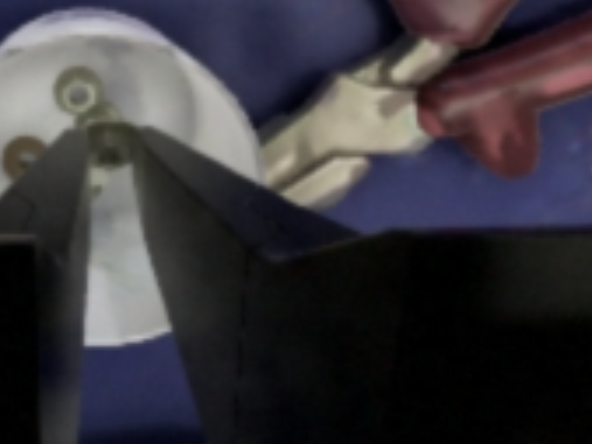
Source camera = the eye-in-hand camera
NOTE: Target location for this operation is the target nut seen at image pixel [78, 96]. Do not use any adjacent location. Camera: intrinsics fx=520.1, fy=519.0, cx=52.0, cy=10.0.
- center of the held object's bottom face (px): [107, 136]
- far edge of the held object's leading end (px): [108, 152]
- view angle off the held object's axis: 59°
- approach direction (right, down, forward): [0.04, -0.15, 0.99]
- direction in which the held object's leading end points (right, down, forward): [-0.01, -0.71, 0.70]
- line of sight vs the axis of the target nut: 18°

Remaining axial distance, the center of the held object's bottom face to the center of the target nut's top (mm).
Unclear at this size: about 21 to 36 mm. A closer look would settle it.
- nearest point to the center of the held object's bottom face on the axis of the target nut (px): [79, 140]
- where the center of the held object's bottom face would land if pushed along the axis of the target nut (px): [100, 92]

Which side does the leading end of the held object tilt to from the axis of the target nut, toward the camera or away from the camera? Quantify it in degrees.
Hard to tell from this view: somewhere between 59° toward and 17° toward. A closer look or another angle would help.

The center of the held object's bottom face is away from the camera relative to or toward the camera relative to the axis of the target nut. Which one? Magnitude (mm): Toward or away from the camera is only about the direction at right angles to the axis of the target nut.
toward, 1 mm

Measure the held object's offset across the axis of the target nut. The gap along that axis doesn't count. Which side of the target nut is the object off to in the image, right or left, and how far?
Right, 6 mm

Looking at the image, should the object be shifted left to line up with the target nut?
Yes
